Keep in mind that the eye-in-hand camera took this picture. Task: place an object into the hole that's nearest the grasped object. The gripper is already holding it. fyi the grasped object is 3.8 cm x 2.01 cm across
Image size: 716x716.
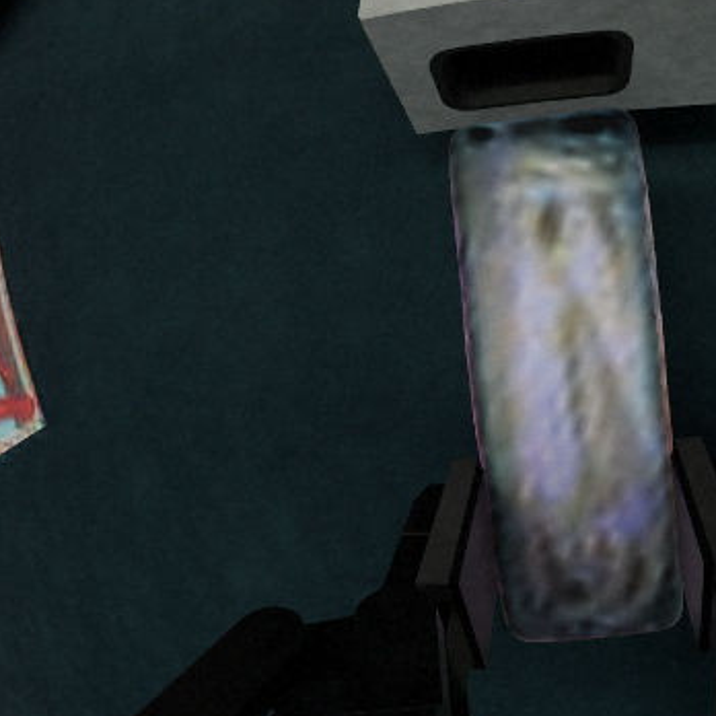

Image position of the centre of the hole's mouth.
(533, 72)

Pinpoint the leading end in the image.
(541, 126)

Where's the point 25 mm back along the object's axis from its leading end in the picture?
(554, 242)

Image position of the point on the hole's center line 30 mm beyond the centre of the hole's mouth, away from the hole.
(543, 192)

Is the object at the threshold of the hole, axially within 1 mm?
no

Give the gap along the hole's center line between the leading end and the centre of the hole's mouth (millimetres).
14.7

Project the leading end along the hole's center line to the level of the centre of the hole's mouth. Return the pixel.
(536, 71)

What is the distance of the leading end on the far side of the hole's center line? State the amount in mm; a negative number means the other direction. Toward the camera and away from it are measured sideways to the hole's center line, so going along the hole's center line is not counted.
-0.3

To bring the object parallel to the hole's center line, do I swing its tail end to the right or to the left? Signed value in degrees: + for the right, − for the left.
-1.0

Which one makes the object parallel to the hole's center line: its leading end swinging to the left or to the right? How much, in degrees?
1.0 degrees right

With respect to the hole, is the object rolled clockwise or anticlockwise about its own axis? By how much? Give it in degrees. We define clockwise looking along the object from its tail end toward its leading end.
1.7 degrees anticlockwise

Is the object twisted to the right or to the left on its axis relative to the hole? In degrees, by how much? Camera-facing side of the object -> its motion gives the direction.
1.7 degrees left

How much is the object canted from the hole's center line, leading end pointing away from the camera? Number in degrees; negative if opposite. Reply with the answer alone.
-10.1

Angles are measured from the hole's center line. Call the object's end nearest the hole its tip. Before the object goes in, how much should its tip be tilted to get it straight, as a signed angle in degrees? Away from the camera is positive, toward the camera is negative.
+10.1°

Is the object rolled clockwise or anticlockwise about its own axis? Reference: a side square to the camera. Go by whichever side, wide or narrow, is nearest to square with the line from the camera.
anticlockwise
